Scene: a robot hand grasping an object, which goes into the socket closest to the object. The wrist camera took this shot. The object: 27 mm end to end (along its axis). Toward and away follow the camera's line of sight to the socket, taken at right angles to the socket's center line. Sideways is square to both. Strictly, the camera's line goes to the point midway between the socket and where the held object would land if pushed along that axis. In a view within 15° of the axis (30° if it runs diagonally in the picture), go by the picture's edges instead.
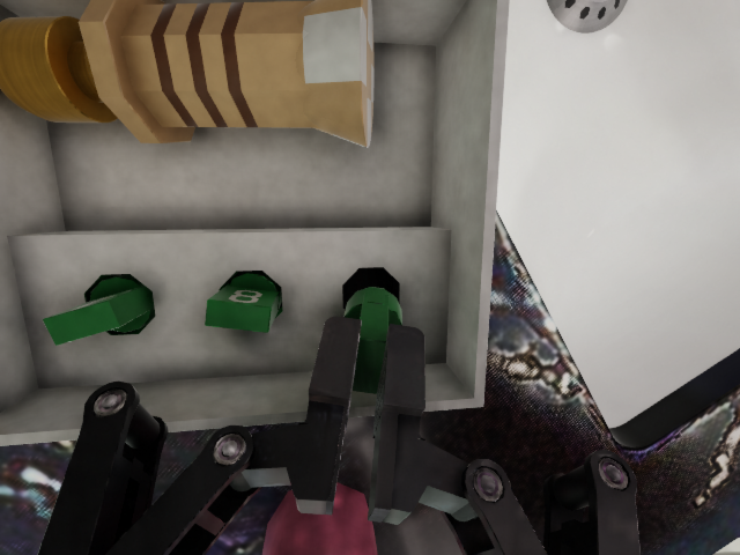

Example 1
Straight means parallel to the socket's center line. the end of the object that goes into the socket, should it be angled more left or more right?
left
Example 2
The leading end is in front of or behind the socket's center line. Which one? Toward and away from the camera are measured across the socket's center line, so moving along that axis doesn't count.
Behind
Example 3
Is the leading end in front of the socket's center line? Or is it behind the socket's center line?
Behind
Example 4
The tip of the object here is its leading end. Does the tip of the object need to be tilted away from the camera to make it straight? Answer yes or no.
yes
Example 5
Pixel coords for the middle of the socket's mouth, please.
(371, 296)
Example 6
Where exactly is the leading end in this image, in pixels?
(373, 307)
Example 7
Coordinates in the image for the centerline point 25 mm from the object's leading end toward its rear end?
(368, 362)
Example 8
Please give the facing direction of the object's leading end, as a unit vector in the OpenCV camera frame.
[0.06, -0.43, 0.90]
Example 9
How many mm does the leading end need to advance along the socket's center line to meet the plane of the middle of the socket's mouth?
4.3 mm
